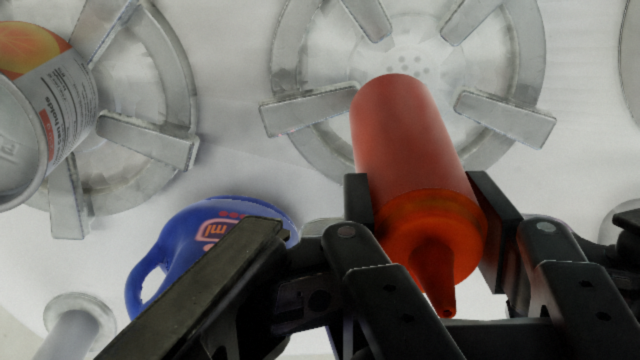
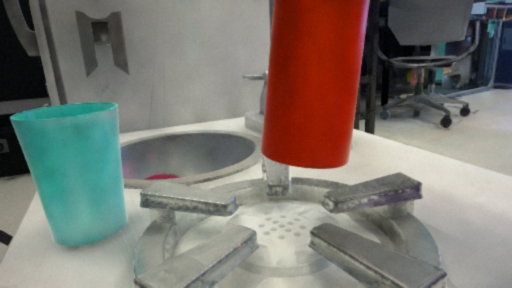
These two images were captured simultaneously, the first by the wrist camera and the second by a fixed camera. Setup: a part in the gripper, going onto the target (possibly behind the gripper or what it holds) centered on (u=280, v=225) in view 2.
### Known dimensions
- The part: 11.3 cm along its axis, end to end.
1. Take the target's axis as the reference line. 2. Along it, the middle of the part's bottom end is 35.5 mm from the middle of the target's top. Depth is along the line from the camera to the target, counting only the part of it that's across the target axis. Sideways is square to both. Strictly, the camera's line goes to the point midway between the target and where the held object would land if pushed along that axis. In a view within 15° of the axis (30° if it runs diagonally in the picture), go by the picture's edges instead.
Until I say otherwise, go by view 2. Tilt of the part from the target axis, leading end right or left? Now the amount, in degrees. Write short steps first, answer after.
Leading end at [303, 156]
50 mm back along its center line: [318, 28]
If it were straight, that would be at [302, 28]
The difference has a component of 17.0 px right
At about 2.72 px/mm, that's 17.0 / 2.72 = 6.2 mm
Its back end leans asin(6.2 / 50) = 7° that way, so its leading end points left
Final answer: Left, 7°
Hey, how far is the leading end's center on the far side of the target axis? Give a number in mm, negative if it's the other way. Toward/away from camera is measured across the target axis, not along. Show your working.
View 2: leading end at [303, 156], target at [280, 225]
View 1: leading end at [391, 112], target at [407, 76]
Let g be the gap along the axis, d the offset away from view 2's camera, and s the offset to the right in view 2
s ≈ 10.8 mm
In view 2 it looks 27.1 mm out along the axis: 0.87 g + 0.49 d - 0.02 s = 27.1
In view 1 it looks 9.2 mm out along the axis: 0.26 g + 0.81 d + 0.52 s = 9.2
Solving: g = 35.3 mm, d = -6.9 mm
Final answer: -6.9
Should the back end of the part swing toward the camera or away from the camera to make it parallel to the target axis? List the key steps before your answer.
If it were straight, the part would be seen about 72° from end-on
It's seen about 76° from end-on
Its back end leans 76 - 72 = 4° away from the camera, so its leading end points toward the camera
Final answer: Toward
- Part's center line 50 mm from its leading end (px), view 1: [408, 175]
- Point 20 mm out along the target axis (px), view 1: [413, 87]
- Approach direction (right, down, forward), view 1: [0.02, -0.40, 0.91]
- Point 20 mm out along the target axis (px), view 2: [279, 185]
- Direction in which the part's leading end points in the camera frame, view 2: [-0.08, 0.97, 0.22]
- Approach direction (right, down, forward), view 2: [0.05, 0.96, 0.28]
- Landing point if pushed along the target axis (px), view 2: [305, 234]
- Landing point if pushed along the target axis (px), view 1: [383, 91]
